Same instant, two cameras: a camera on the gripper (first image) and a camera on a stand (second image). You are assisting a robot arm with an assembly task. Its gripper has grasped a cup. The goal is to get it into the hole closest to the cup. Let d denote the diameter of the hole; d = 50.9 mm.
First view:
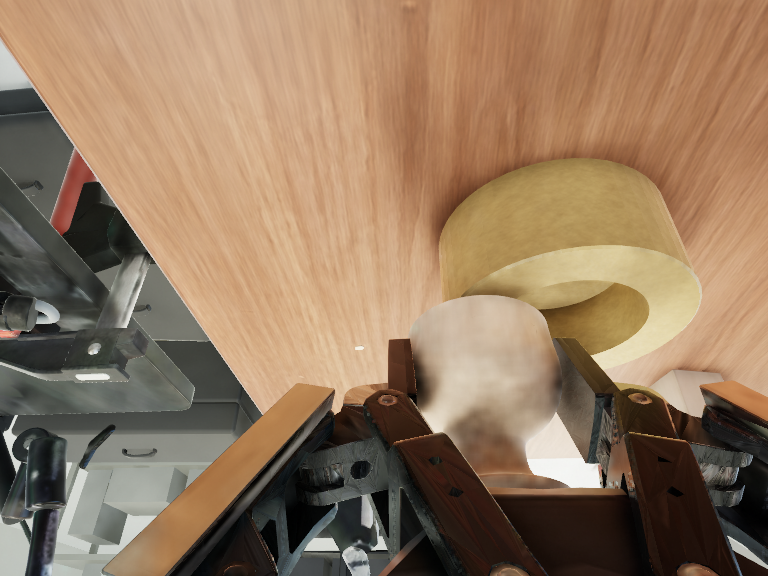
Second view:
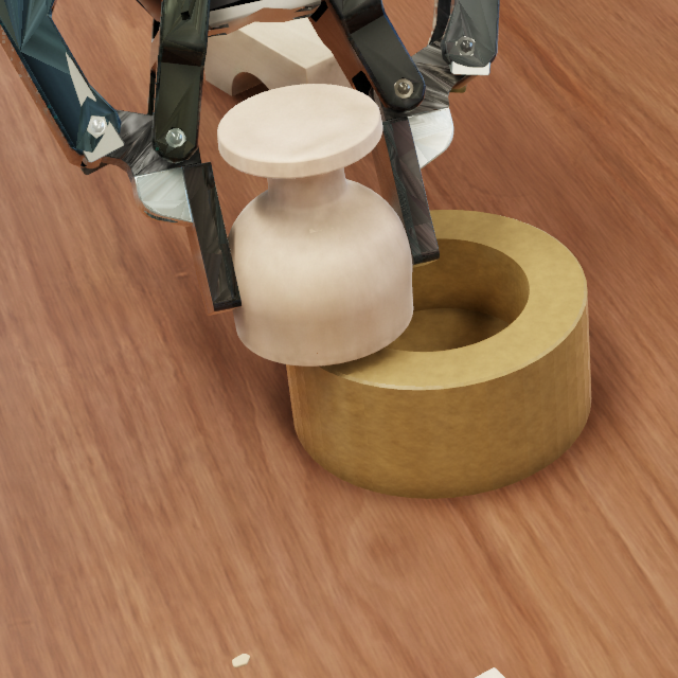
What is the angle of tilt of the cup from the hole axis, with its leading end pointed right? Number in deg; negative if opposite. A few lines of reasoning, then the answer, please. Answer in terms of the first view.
Leading end at (476, 336)
30 mm back along its center line: (486, 420)
If it were straight, that would be at (486, 422)
The difference has a component of 1.3 px right
At about 3.36 px/mm, that's 1.3 / 3.36 = 0.4 mm
Its rear end leans asin(0.4 / 30) = 1° that way, so its leading end points left
Answer: -1
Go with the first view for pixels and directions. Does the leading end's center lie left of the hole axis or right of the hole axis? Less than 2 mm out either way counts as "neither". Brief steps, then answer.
Leading end at (476, 336), hole at (566, 325)
Gap along the axis ≈ 2.5 mm
Pushed straight in, it lands at (475, 330)
Its miss has a component of 90.1 px left
Scale that way ≈ 3.07 px/mm
Offset = 90.1 / 3.07 = 29.3 mm
Answer: left
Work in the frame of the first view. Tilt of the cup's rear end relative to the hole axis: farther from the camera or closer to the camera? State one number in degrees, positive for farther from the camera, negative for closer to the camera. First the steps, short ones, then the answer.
If it were straight, the cup would be seen about 60° from end-on
It's seen about 57° from end-on
Its rear end leans 60 - 57 = 3° closer to the camera, so its leading end points farther from the camera
Answer: -3
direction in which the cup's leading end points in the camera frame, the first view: [0.01, -0.78, 0.63]
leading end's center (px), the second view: (324, 317)
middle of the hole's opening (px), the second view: (432, 293)
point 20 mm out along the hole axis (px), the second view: (426, 230)
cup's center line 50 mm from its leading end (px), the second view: (301, 148)
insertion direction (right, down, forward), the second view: [0.09, 0.80, 0.59]
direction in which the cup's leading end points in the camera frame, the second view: [0.11, 0.83, 0.54]
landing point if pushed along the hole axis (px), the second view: (325, 324)
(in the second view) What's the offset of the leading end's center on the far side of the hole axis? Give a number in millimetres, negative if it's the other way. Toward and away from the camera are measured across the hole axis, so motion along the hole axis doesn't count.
-9.1
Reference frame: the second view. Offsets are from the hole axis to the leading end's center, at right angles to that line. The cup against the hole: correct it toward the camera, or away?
away
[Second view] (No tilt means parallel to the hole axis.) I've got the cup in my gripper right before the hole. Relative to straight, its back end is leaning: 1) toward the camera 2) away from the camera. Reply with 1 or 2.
2
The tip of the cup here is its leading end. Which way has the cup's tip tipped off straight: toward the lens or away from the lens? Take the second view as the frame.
Toward the lens, by 3°.
